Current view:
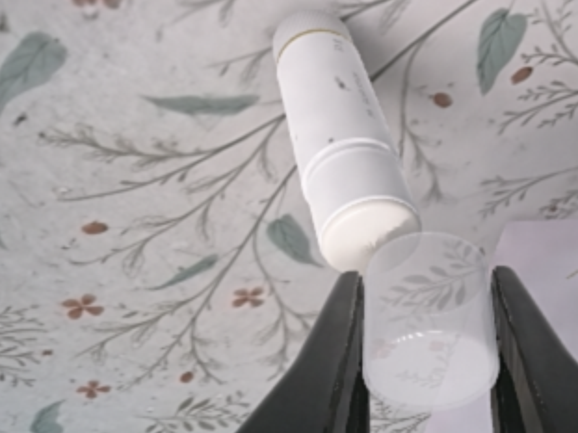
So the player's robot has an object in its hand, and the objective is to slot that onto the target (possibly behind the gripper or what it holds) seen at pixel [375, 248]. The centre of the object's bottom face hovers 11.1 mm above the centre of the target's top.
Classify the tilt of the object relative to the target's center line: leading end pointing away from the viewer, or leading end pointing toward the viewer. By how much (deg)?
Away, 5°
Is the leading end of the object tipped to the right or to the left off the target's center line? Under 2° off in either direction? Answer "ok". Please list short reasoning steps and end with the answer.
Leading end at (427, 276)
20 mm back along its center line: (430, 353)
If it were straight, that would be at (455, 352)
The difference has a component of 24.4 px to the left
At about 5.28 px/mm, that's 24.4 / 5.28 = 4.6 mm
Its rear end leans asin(4.6 / 20) = 13° that way, so its leading end points to the right
Final answer: Right
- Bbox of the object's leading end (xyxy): [365, 230, 488, 316]
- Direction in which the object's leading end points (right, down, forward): [-0.04, -0.65, 0.76]
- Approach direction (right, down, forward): [-0.29, -0.66, 0.69]
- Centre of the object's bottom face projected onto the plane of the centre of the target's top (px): (413, 239)
